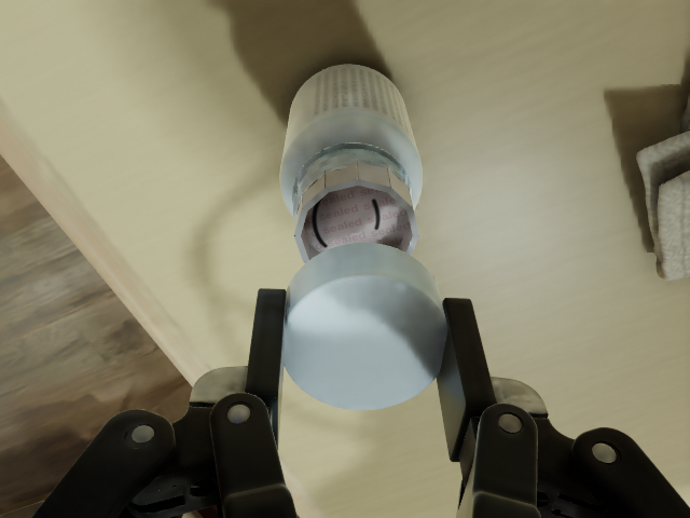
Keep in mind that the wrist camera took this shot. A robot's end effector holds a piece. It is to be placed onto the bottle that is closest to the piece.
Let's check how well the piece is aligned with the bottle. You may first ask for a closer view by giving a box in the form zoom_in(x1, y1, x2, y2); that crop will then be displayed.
zoom_in(210, 90, 520, 400)
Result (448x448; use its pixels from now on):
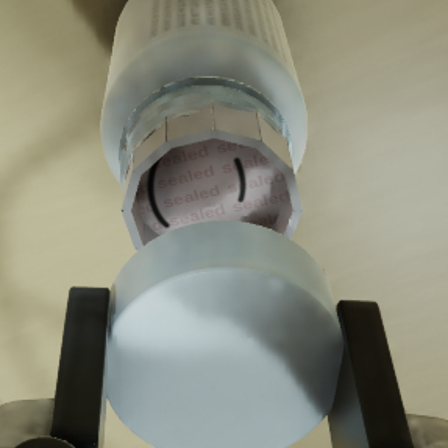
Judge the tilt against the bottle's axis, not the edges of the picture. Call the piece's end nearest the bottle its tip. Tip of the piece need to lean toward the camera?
Yes
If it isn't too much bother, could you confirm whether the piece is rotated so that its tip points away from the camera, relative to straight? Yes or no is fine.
Yes
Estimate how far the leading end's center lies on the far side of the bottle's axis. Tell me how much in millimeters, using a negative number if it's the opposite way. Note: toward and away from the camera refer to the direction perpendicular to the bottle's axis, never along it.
+8.9
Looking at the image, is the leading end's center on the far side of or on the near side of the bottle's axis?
far side
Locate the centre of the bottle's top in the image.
(212, 210)
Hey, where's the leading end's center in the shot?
(220, 319)
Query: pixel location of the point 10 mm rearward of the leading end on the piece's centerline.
(222, 350)
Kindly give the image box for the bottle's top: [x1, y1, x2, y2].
[122, 129, 302, 283]
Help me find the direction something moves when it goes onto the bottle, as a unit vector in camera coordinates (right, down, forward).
[-0.02, -0.55, 0.83]
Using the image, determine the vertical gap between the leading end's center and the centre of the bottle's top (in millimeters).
26.0 mm
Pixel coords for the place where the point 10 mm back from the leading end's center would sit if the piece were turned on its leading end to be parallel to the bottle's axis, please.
(222, 352)
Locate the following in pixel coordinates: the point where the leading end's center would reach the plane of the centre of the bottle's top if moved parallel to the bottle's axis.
(215, 245)
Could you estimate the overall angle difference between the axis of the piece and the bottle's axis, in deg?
3 deg
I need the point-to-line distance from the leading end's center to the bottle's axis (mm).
8.9 mm
